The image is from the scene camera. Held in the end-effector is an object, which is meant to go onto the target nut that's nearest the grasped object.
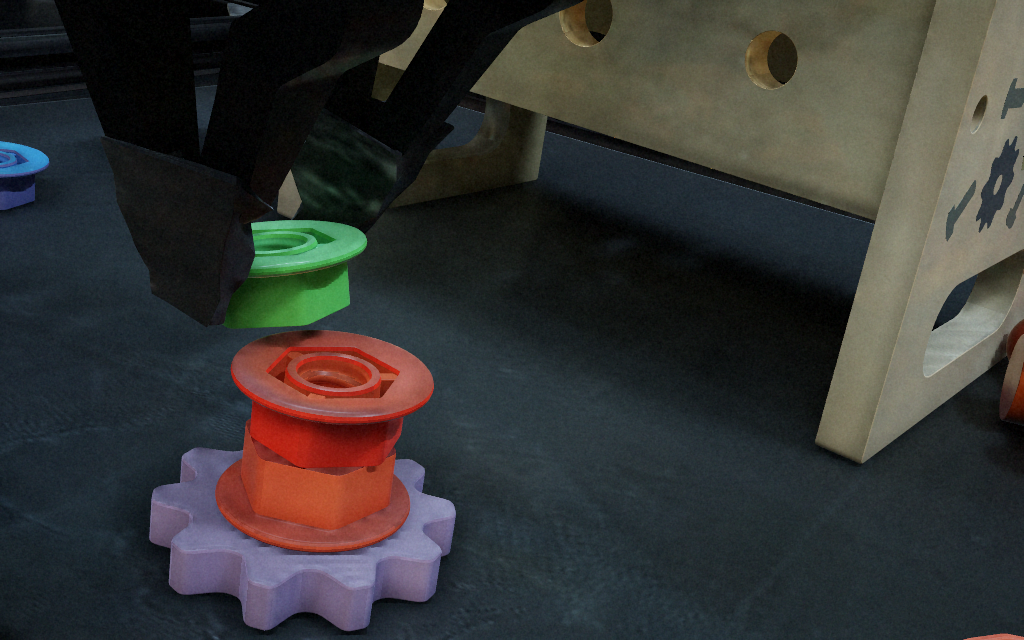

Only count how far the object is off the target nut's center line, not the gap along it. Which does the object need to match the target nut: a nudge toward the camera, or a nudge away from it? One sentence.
It needs a nudge toward the camera.
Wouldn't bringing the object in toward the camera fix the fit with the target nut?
Yes
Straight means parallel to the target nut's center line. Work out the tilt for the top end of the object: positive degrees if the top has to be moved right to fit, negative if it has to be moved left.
+10.4°
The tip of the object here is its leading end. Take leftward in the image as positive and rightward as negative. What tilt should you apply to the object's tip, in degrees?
10.4°
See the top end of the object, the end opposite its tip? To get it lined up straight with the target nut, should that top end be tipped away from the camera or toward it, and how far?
Toward the camera, 5.0 degrees.
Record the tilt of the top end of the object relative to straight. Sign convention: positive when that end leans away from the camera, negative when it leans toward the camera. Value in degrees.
5.0°
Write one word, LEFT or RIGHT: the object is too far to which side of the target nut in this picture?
LEFT
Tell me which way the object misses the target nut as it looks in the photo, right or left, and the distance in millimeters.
Left, 11 millimeters
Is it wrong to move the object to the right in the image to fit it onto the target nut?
No
